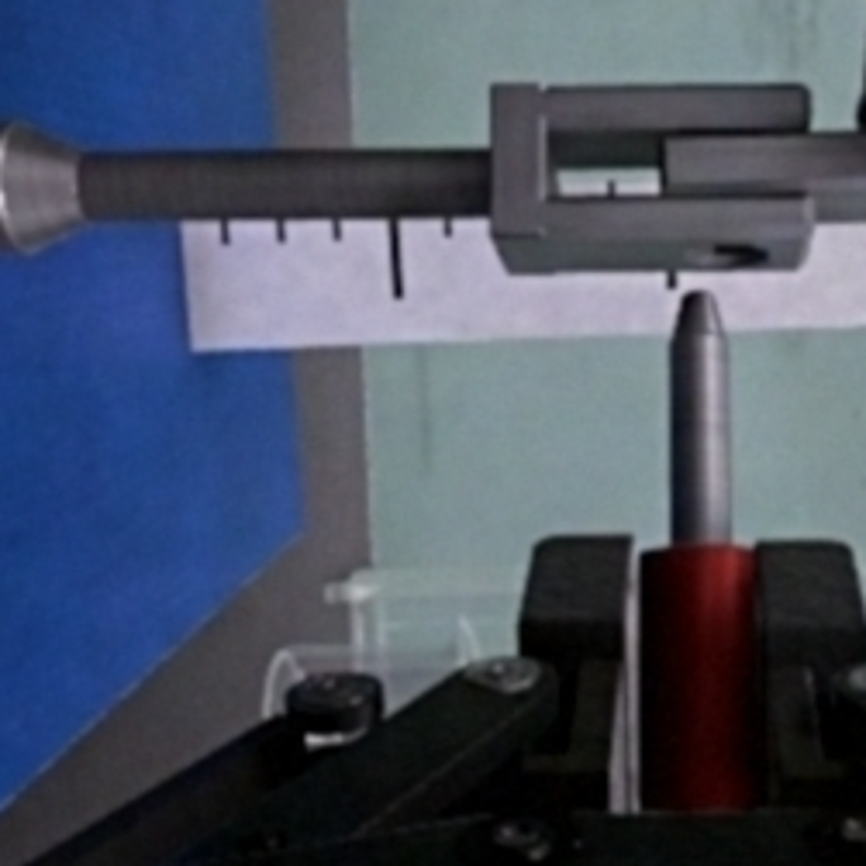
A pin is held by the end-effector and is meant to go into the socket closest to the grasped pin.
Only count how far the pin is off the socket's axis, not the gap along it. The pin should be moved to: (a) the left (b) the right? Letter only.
b
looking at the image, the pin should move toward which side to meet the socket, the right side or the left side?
the right side
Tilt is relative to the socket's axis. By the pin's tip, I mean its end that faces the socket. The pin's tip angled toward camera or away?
away
